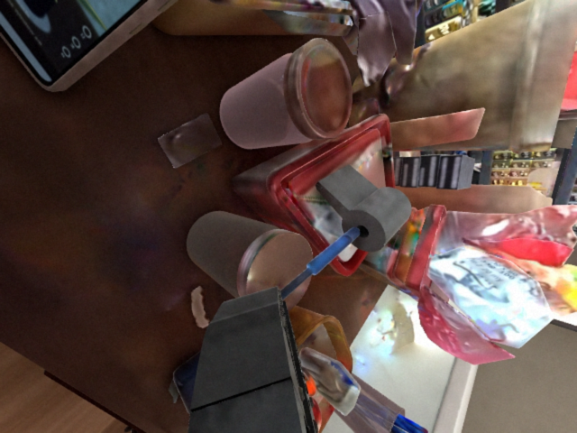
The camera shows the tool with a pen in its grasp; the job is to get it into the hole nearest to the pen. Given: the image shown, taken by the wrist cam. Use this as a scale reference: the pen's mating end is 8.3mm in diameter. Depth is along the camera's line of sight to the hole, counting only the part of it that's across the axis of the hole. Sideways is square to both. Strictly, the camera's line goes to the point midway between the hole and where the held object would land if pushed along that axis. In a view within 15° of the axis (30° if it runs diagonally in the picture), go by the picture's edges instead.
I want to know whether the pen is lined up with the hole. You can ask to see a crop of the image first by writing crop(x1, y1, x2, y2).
crop(300, 190, 400, 290)
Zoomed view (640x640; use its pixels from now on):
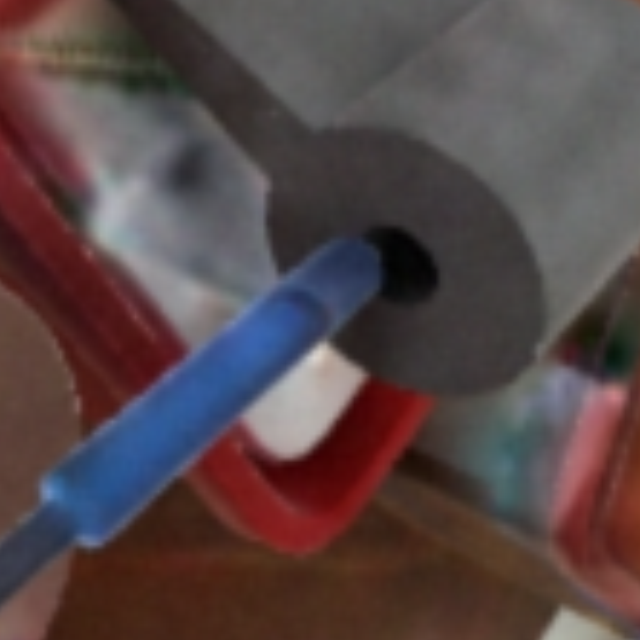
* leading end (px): [362, 257]
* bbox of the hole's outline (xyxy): [354, 225, 437, 306]
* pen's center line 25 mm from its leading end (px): [239, 364]
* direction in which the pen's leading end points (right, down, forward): [0.72, -0.44, 0.54]

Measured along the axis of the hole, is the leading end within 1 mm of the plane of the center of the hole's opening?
yes
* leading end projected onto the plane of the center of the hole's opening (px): [364, 256]
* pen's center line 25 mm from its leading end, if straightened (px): [243, 365]

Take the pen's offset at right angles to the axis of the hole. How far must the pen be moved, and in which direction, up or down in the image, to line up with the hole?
3.3 mm down

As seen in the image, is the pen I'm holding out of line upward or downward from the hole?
upward

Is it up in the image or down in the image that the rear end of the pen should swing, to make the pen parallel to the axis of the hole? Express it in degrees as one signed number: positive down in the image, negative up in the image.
1
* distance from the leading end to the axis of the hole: 4.0 mm
